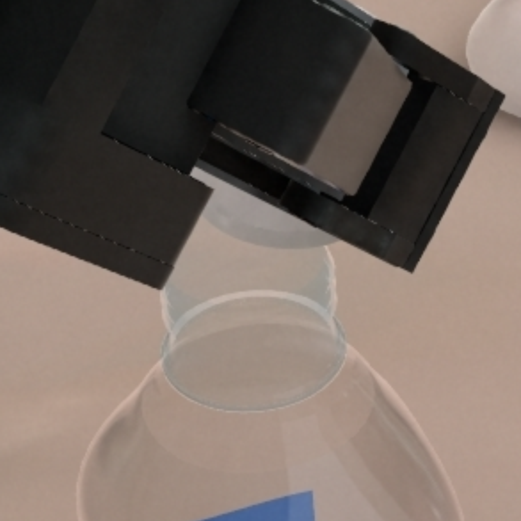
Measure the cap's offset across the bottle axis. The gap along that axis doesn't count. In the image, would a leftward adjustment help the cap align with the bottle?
Yes

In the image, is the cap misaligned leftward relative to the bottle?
No

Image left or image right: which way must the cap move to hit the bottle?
Image left

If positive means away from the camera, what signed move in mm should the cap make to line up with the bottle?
+6 mm

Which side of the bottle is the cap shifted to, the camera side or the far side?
The camera side, 6 mm.

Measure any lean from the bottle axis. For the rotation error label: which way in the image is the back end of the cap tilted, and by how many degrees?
Right, 7°

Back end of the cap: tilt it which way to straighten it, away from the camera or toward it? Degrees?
Away from the camera, 5°
